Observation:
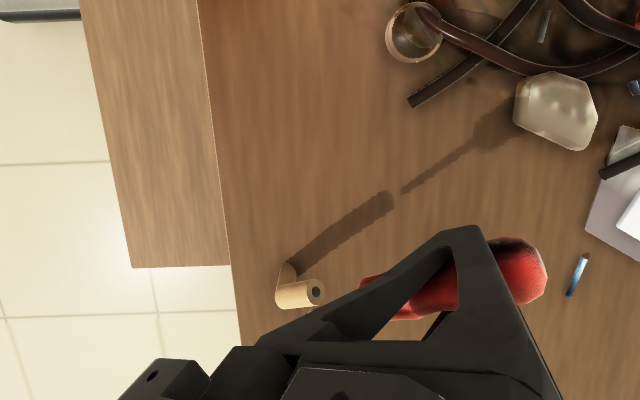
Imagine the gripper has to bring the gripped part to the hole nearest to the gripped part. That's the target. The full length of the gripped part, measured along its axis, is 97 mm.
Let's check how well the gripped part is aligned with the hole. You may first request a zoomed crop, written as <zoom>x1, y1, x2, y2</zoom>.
<zoom>220, 280, 320, 380</zoom>
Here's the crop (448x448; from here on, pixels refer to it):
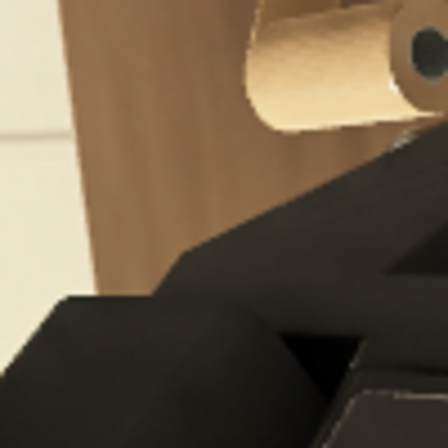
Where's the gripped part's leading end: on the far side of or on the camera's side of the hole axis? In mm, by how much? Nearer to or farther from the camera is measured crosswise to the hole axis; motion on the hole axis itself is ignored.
8.6 mm to the camera's side
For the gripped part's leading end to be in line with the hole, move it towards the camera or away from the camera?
away
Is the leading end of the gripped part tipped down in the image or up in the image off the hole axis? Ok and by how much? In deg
Hard to tell from this view: somewhere between 12° up and 20° down. A closer look or another angle would help.
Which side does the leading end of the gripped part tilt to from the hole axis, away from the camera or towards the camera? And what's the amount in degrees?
Hard to tell from this view: probably between 16° towards and 16° away. A closer look or another angle would help.
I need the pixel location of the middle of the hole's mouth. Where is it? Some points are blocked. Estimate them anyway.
[430, 53]
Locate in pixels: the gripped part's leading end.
[385, 160]
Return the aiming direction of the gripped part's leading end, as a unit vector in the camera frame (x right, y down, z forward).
[-0.76, 0.34, 0.56]
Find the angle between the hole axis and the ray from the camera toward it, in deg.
44
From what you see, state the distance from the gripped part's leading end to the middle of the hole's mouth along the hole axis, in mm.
0.8
